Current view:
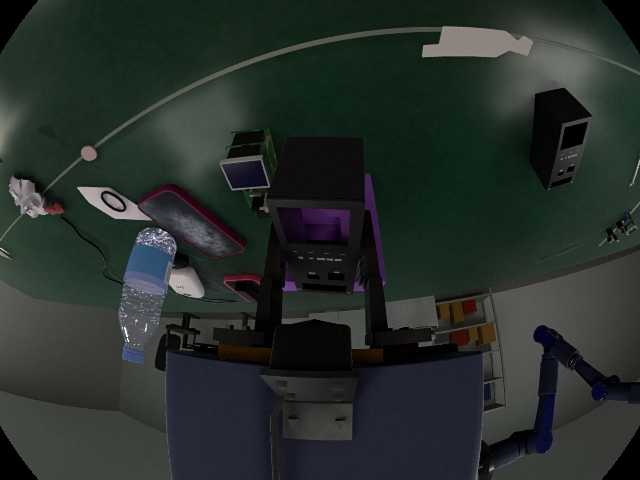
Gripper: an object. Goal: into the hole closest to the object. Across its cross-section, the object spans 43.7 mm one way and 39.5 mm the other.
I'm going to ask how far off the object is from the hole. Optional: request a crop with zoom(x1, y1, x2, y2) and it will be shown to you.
zoom(210, 120, 500, 410)
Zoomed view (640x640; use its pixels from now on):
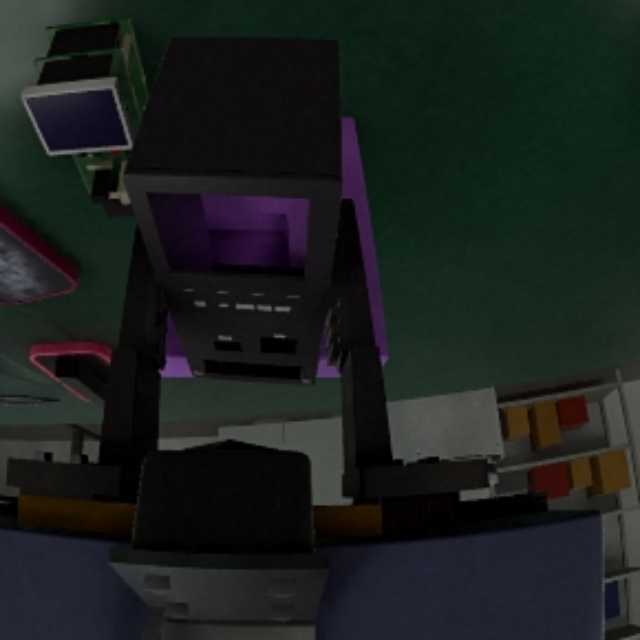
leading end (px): (259, 322)
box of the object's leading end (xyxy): [192, 265, 320, 386]
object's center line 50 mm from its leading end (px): (253, 234)
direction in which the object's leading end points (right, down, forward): [0.06, 0.55, 0.83]
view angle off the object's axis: 27 degrees
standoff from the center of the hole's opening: 4.8 mm
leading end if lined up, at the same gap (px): (235, 255)
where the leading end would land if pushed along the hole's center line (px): (258, 328)
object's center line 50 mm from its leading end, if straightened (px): (272, 244)
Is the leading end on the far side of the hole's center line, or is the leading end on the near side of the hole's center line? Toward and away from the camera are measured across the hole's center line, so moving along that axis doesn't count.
near side
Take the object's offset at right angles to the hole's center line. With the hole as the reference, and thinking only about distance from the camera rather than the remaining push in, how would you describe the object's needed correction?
Further from the camera
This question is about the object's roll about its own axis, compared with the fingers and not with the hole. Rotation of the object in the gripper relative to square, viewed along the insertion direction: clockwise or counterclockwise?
Clockwise
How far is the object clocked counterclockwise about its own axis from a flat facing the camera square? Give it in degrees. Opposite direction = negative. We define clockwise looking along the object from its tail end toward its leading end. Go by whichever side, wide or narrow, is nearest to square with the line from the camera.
-9
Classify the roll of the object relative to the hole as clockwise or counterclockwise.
clockwise
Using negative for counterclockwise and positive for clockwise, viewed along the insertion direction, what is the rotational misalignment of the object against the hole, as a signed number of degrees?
+6°
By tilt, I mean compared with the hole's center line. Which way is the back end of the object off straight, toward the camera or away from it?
Away from the camera, by 3°.
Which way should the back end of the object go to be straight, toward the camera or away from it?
Toward the camera, by 3°.
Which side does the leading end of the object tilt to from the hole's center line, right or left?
right
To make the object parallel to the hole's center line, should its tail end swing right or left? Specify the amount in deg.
right, 6 degrees
